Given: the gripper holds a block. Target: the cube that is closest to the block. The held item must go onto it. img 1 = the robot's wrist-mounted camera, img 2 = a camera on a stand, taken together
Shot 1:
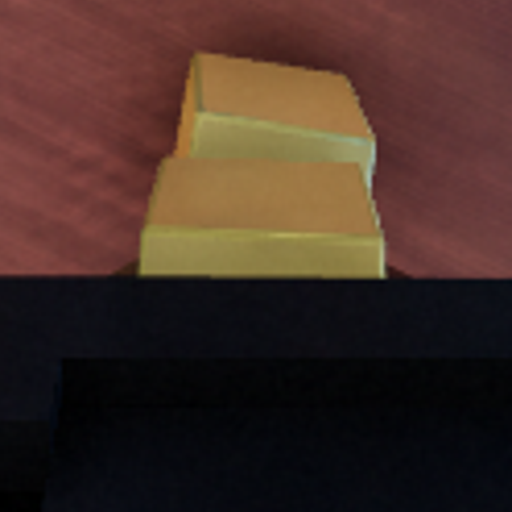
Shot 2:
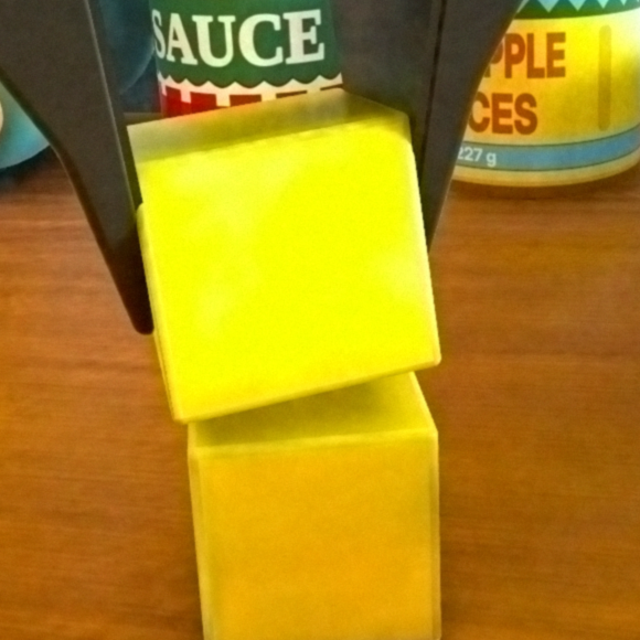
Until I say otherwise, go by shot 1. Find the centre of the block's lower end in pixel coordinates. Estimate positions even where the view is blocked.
[257, 264]
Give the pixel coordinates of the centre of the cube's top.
[271, 225]
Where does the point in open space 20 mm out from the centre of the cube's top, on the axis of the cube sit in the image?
[285, 299]
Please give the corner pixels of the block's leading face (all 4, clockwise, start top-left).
[158, 154], [363, 161], [361, 377], [149, 370]
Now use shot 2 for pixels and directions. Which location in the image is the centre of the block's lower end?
[286, 354]
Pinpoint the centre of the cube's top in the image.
[302, 380]
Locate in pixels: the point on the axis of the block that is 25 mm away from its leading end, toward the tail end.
[254, 155]
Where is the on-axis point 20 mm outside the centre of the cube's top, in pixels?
[294, 231]
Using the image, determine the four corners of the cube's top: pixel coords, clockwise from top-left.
[187, 338], [396, 321], [441, 431], [185, 454]
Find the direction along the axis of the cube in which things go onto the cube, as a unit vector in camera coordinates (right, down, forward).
[0.05, 0.96, 0.27]
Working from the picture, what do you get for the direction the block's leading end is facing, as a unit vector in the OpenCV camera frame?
[0.15, 0.97, 0.18]
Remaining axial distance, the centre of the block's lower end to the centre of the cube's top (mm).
5 mm
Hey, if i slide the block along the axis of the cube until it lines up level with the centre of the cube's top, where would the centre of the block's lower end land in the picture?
[289, 394]
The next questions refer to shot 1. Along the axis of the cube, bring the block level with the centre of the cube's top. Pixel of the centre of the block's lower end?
[255, 245]
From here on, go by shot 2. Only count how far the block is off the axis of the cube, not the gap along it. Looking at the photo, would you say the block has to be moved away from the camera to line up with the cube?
Yes
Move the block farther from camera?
Yes
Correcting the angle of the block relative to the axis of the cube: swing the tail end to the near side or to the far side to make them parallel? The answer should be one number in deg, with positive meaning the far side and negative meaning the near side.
-5.4
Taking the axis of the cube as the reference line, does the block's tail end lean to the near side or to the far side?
far side
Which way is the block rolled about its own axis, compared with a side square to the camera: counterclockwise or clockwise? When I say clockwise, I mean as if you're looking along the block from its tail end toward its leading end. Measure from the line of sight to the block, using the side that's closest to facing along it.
counterclockwise
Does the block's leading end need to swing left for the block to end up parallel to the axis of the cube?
yes
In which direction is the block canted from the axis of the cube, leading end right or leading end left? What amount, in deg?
right, 5.6°
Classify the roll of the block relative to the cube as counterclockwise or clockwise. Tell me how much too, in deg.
counterclockwise, 7.8°
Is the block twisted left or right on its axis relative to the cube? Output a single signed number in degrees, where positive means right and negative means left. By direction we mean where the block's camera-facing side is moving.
7.8
